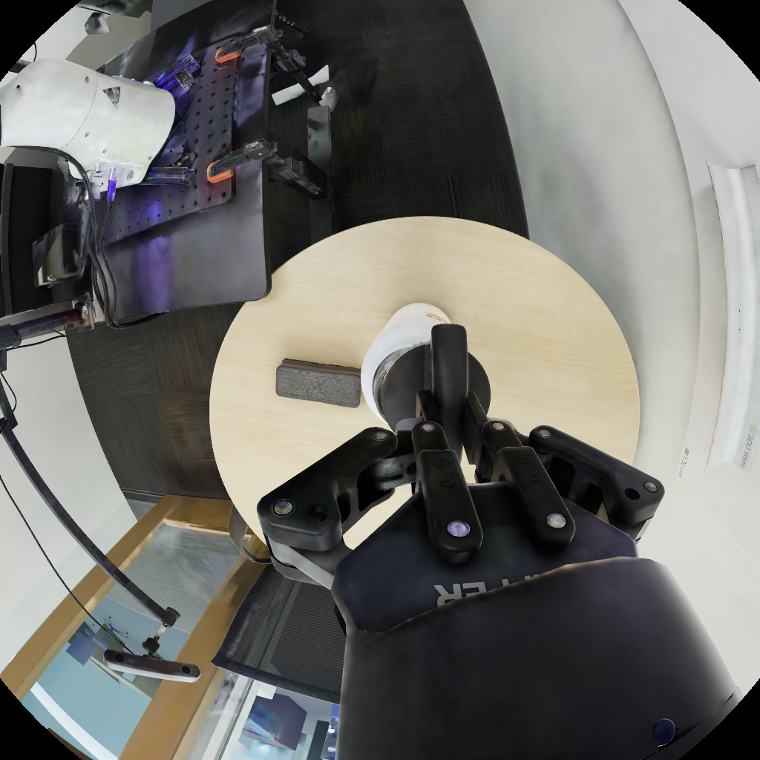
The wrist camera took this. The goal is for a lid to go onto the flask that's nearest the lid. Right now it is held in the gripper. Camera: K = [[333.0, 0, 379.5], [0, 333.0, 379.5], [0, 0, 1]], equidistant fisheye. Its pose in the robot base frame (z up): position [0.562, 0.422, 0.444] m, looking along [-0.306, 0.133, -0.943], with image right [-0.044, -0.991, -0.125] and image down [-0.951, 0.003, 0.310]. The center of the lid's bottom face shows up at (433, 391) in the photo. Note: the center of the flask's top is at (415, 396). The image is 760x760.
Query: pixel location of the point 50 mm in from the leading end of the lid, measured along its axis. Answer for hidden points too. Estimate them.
(444, 413)
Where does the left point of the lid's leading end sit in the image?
(381, 392)
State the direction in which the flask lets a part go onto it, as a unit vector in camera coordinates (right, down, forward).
[0.13, -0.31, 0.94]
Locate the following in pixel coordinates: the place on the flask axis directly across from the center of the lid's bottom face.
(415, 400)
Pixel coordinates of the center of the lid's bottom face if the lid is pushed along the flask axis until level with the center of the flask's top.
(433, 388)
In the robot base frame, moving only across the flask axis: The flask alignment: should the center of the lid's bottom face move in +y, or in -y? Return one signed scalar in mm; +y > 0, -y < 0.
12
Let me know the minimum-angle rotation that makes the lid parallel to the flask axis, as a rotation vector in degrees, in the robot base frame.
[-5, -7, 0]
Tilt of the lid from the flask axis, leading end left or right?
left
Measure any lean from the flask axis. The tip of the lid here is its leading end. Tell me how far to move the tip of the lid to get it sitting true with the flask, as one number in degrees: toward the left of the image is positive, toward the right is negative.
-5°
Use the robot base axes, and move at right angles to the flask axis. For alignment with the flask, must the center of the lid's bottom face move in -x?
yes
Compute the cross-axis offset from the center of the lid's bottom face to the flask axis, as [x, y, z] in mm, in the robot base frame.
[-5.9, 11.9, 0.0]
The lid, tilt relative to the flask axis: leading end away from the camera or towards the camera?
away
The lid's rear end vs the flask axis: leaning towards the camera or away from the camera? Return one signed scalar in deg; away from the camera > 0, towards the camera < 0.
-7
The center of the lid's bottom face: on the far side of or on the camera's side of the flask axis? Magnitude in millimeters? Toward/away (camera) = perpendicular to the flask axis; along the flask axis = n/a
camera's side, 6 mm
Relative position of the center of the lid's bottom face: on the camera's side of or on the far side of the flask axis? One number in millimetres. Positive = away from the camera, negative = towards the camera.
-6
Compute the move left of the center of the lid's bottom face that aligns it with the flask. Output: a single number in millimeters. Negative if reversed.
12
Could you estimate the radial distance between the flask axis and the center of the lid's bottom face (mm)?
13 mm
